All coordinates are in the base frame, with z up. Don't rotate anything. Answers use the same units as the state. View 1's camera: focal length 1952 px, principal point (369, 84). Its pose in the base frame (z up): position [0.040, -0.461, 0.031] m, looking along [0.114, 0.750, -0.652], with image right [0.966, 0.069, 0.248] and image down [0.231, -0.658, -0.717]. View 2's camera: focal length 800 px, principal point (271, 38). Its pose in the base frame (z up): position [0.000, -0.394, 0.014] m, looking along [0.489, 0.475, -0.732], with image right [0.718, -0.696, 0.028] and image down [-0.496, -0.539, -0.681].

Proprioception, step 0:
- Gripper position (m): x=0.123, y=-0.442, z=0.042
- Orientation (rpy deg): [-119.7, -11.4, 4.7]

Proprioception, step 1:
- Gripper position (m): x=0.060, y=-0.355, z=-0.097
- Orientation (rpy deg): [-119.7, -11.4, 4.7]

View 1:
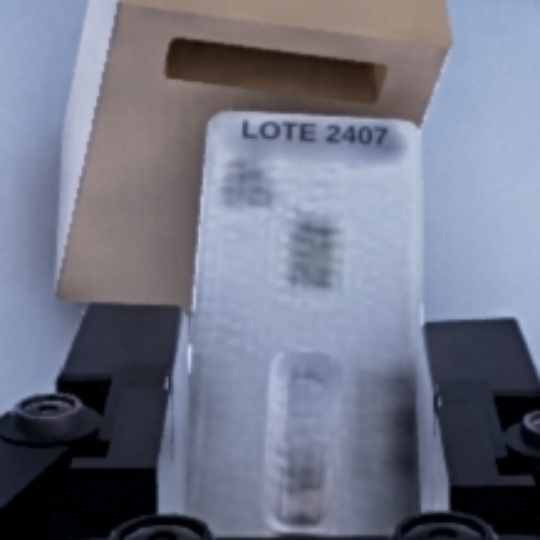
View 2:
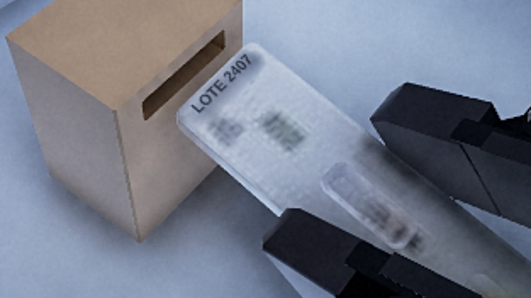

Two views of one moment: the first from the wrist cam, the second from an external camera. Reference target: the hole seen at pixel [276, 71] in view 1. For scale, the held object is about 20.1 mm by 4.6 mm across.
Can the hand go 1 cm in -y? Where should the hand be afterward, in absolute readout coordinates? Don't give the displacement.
x=0.060, y=-0.365, z=-0.097

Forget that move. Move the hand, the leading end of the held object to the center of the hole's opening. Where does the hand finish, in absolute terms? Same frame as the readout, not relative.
x=0.055, y=-0.354, z=-0.092

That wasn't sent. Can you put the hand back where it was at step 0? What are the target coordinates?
x=0.123, y=-0.442, z=0.042

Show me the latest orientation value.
[-119.7, -11.4, 4.7]
